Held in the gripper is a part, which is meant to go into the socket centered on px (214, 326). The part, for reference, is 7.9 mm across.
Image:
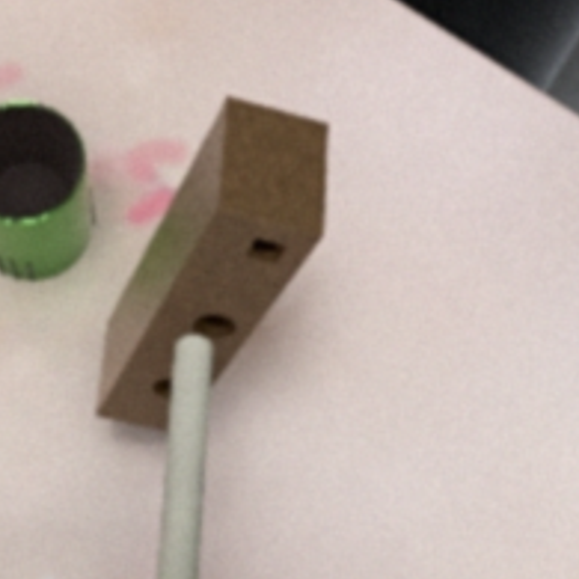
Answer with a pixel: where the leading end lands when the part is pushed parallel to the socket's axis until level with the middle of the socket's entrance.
x=198, y=295
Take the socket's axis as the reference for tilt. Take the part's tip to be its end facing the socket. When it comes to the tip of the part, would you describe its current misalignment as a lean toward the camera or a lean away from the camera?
Away
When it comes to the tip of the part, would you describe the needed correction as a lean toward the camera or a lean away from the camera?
Toward
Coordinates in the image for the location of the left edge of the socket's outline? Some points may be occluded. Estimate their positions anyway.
x=192, y=324
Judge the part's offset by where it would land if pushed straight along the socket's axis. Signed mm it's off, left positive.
4.1 mm
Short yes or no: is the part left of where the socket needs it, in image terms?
Yes
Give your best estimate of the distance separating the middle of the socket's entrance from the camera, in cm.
29.3 cm
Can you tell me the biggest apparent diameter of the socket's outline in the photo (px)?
43
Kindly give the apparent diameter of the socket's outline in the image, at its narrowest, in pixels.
23
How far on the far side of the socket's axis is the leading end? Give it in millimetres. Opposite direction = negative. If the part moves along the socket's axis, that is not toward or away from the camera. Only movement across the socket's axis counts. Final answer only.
-12.2
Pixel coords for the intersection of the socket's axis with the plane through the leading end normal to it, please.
x=210, y=375
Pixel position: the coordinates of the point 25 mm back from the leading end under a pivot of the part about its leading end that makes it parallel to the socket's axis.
x=184, y=449
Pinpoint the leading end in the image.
x=194, y=345
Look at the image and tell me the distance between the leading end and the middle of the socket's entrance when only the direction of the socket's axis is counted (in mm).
12.7
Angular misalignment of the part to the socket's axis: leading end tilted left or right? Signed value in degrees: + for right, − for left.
-1
